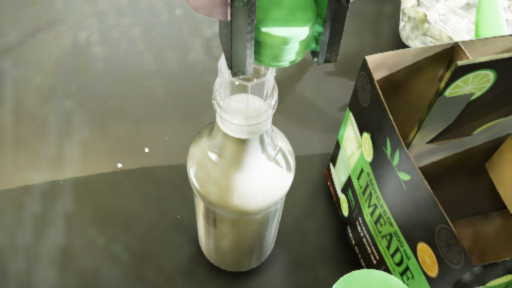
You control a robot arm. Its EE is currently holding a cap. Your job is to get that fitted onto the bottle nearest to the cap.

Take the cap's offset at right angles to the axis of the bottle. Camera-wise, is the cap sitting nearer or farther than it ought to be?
farther
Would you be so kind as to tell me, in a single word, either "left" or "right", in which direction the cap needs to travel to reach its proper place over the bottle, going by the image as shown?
left
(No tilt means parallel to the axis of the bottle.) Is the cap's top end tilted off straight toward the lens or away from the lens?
Toward the lens, 7 degrees.
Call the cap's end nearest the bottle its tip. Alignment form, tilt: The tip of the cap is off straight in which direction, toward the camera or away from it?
The tip is off straight by 7° away from the camera.
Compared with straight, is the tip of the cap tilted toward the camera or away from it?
The tip is tilted 7° away from the camera.
